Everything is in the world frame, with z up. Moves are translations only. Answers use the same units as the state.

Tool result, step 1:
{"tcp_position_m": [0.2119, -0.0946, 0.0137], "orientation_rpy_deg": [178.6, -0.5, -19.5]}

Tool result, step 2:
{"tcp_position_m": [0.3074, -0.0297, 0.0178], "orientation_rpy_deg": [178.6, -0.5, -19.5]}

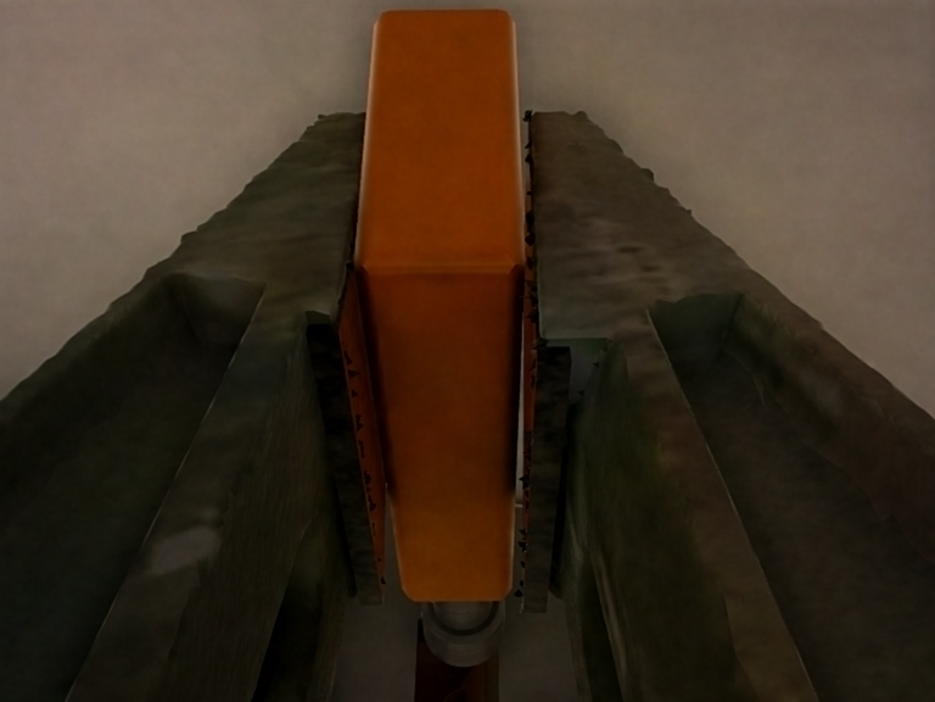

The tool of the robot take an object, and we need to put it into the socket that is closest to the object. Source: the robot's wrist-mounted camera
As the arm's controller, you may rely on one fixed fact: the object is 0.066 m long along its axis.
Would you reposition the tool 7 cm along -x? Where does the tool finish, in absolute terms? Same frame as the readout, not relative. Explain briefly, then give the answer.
Now at [0.3074, -0.0297, 0.0178]
Move by [-0.0700, 0.0000, 0.0000]
x: 0.3074 - 0.0700 = 0.2374
y: -0.0297 + 0.0000 = -0.0297
z: 0.0178 + 0.0000 = 0.0178
So: [0.2374, -0.0297, 0.0178]
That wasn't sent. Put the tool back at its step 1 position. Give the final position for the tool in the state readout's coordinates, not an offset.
[0.2119, -0.0946, 0.0137]
